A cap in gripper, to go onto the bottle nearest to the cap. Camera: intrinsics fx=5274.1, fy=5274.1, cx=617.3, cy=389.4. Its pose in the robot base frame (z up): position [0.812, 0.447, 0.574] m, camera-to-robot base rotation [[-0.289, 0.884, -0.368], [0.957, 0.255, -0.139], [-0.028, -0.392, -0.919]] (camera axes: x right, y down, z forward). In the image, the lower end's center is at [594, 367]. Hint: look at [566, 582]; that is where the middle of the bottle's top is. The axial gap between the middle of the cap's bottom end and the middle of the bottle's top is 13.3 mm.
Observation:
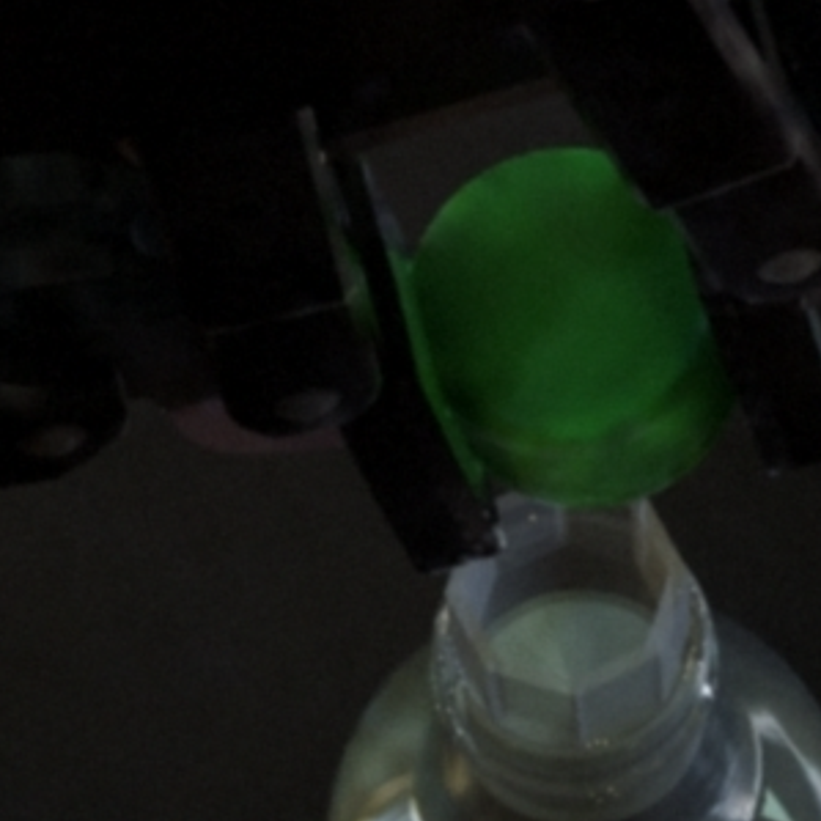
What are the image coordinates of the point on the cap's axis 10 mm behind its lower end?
[574, 323]
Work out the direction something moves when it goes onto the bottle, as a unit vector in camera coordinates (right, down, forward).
[0.03, 0.39, 0.92]
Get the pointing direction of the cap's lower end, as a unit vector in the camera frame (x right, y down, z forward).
[0.16, 0.35, 0.92]
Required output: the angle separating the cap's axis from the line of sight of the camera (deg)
23
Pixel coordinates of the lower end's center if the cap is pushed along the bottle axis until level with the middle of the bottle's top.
[599, 429]
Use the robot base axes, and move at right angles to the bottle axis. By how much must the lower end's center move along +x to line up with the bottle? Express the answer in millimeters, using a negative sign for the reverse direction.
14.0
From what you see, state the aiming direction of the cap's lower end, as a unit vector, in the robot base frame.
[-0.07, 0.11, -0.99]
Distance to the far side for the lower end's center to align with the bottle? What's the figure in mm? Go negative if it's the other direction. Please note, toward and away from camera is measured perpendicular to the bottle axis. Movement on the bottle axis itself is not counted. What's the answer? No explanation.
-13.5
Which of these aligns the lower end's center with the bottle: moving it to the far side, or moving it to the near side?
Near side
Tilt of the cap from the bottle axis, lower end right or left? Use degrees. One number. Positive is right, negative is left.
7
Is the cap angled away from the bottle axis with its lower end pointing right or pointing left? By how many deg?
7° right
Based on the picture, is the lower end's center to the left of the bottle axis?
No
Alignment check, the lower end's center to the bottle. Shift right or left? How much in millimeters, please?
3.9 mm left
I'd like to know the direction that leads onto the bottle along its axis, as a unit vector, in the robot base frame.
[0.00, 0.00, -1.00]
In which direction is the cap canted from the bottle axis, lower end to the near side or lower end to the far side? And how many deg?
1° to the far side
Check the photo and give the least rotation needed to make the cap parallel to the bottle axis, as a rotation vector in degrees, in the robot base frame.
[-6, -4, 0]
